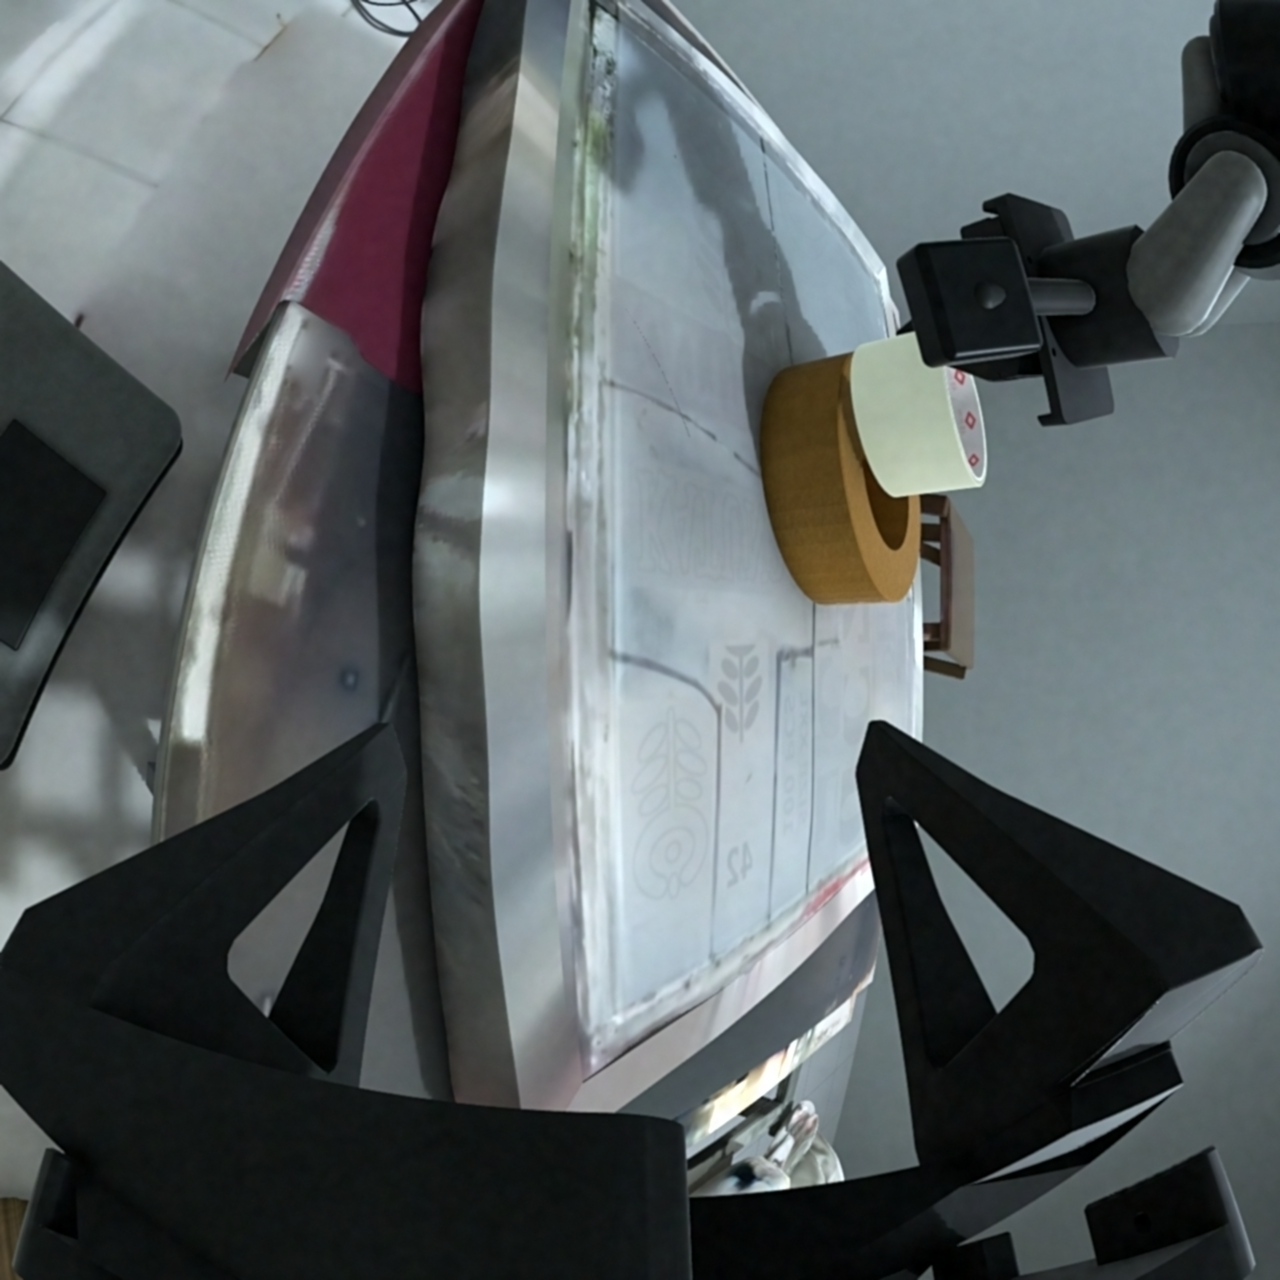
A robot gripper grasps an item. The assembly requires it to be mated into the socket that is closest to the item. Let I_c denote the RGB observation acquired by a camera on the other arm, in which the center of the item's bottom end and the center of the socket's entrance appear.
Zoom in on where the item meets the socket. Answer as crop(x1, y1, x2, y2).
crop(640, 180, 1070, 610)
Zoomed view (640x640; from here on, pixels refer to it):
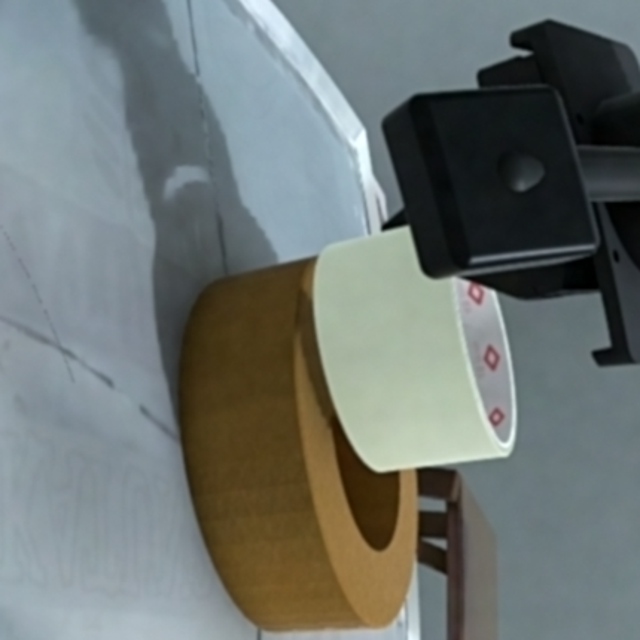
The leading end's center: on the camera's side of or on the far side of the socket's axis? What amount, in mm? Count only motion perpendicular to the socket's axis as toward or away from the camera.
camera's side, 15 mm
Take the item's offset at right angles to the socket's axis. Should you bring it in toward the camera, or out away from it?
Out away from it
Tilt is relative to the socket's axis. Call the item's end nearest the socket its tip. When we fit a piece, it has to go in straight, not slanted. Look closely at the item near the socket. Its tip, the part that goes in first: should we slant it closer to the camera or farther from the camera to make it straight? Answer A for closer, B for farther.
A
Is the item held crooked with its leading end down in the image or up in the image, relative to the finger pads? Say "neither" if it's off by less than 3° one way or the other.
neither
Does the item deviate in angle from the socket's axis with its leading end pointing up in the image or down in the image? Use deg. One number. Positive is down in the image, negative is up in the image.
1
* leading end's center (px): (361, 357)
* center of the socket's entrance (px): (368, 439)
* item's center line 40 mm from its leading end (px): (464, 338)
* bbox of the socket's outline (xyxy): [328, 329, 400, 551]
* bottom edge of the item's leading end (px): (383, 471)
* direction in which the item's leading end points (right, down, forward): [-0.74, 0.02, 0.67]
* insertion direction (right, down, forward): [-0.77, 0.02, 0.64]
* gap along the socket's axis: 8 mm
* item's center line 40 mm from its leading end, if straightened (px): (466, 341)
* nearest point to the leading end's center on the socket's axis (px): (386, 437)
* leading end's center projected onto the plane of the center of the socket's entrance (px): (342, 360)
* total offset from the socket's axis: 35 mm
